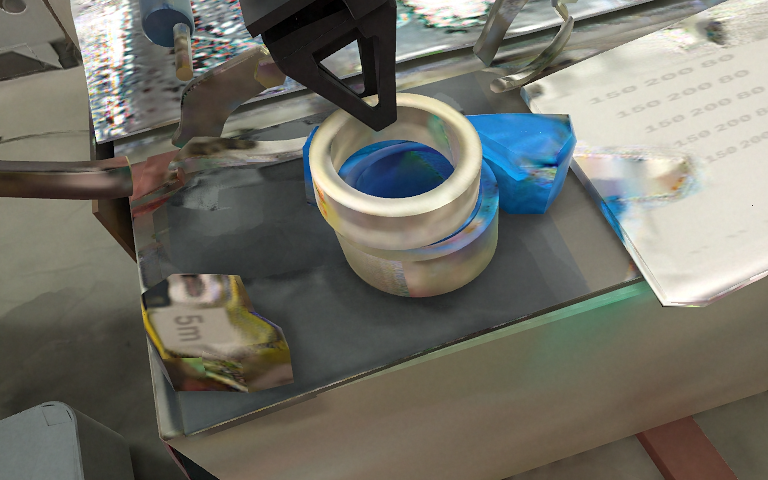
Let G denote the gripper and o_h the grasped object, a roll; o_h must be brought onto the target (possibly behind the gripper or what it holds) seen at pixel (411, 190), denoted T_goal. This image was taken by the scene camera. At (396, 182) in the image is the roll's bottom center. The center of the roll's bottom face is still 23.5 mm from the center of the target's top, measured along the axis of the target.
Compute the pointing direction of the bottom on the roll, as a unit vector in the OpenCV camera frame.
[0.04, 0.62, 0.78]

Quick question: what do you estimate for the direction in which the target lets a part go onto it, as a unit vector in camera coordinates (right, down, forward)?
[0.07, 0.54, 0.84]

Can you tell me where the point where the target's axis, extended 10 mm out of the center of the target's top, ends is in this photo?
(410, 180)

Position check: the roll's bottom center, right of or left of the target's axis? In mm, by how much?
Left, 8.8 mm

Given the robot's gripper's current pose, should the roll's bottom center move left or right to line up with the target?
Right

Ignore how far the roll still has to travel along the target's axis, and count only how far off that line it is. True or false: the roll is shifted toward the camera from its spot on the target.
True

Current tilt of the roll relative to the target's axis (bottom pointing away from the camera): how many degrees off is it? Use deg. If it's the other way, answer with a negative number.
-6
